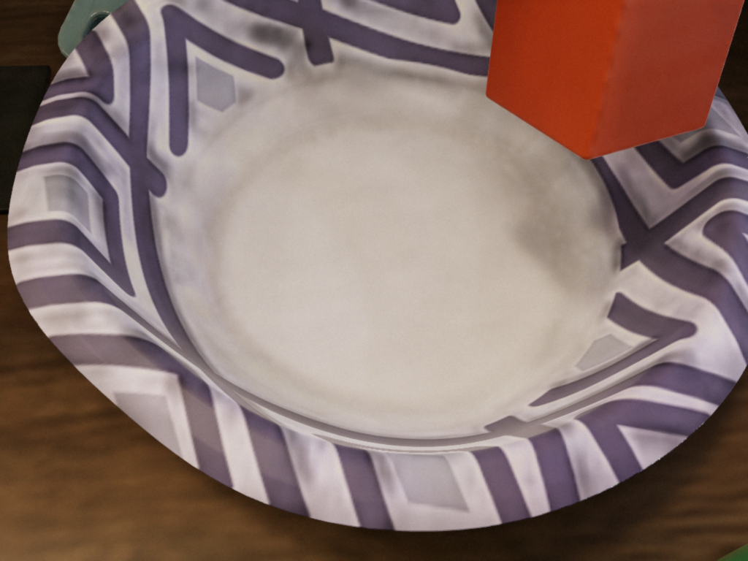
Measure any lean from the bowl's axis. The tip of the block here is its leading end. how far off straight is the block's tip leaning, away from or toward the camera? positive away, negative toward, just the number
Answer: -19°
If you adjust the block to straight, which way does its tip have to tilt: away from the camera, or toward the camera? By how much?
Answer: Away from the camera, 19 degrees
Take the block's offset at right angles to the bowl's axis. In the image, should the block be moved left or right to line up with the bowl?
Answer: Left
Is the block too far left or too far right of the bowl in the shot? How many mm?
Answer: Right, 33 mm
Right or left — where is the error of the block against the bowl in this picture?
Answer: Right
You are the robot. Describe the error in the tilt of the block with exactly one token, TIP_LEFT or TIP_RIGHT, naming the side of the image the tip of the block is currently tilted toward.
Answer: TIP_RIGHT
